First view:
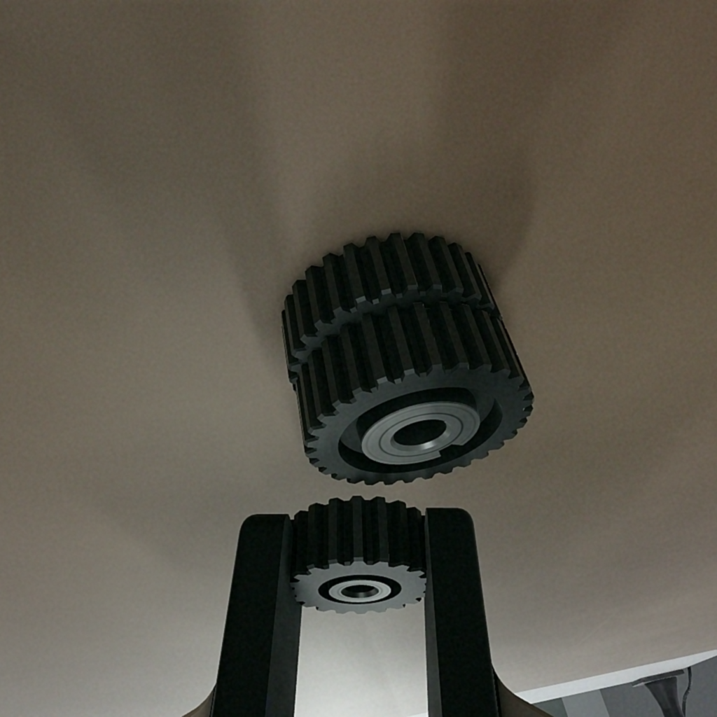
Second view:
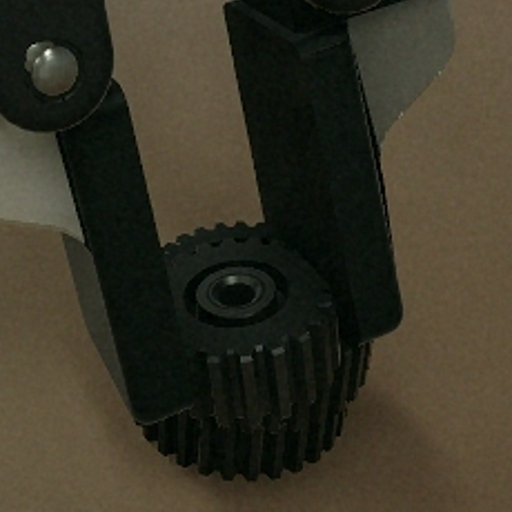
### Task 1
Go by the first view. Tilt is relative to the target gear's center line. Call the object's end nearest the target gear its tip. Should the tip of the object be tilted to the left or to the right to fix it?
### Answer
The tip should be tilted to the left.
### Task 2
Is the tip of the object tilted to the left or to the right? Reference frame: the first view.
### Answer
The tip is tilted to the right.
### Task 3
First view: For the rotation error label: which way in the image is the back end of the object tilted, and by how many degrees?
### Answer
Left, 8.0°
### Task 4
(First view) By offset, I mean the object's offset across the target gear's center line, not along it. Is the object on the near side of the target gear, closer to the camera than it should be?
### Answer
No
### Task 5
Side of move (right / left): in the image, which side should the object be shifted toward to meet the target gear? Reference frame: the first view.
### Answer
Right
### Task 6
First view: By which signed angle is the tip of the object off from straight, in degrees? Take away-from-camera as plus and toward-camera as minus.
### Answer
+5.8°
